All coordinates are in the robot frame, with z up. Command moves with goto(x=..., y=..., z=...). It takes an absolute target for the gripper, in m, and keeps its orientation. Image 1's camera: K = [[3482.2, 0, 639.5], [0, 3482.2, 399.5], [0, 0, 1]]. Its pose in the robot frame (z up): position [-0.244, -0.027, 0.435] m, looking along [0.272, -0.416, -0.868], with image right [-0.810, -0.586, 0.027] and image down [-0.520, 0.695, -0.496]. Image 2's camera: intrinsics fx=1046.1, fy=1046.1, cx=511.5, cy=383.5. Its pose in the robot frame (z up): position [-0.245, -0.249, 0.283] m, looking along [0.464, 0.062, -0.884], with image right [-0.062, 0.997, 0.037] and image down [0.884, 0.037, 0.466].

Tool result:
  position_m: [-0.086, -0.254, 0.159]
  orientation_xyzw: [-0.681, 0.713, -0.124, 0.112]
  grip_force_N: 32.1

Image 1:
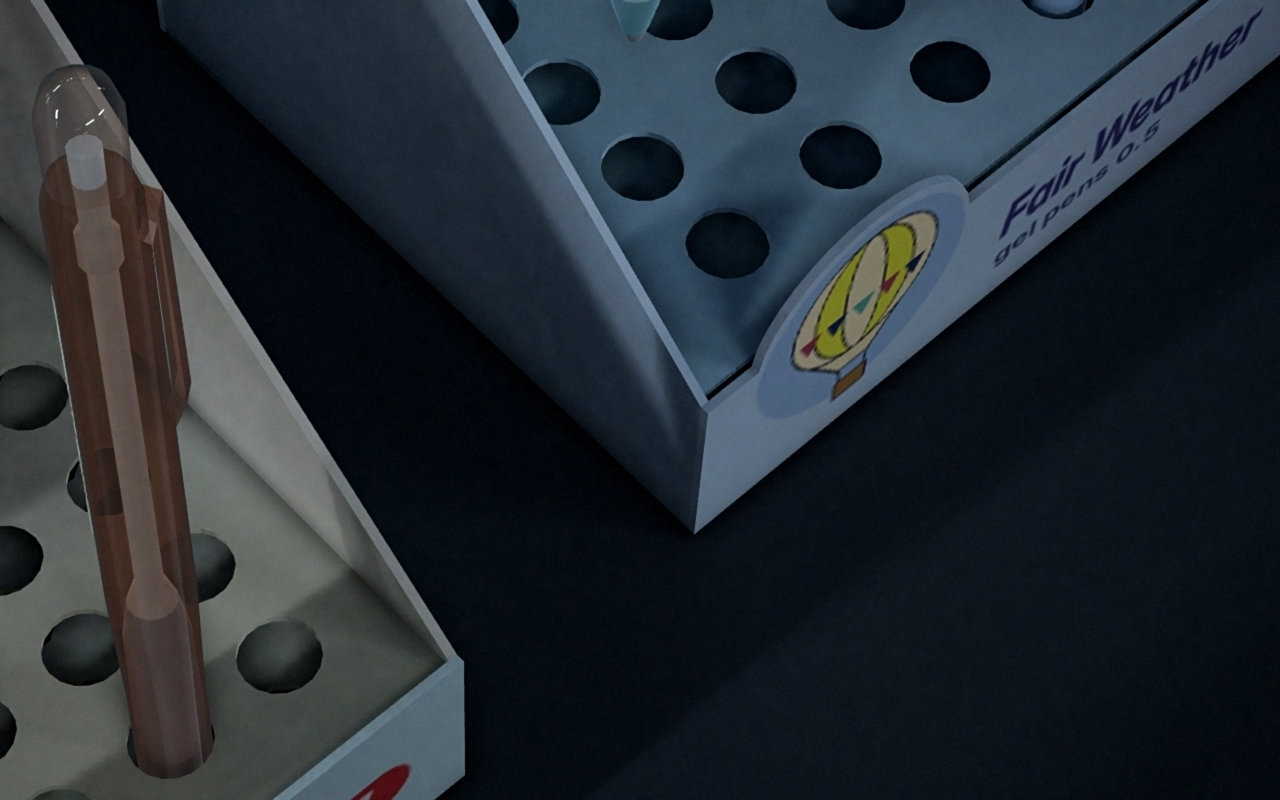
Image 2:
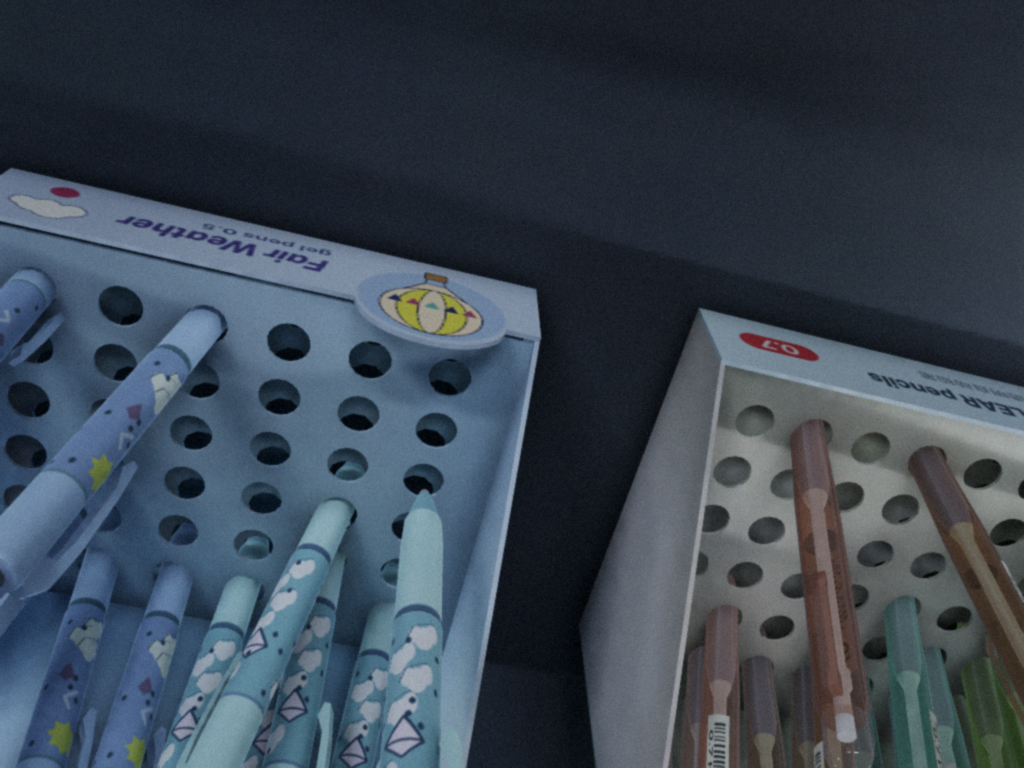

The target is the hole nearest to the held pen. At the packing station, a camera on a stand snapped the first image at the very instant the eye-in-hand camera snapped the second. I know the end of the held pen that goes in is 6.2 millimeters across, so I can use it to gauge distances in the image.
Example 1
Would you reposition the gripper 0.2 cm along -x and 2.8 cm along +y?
goto(x=-0.088, y=-0.226, z=0.159)
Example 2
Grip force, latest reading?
32.1 N
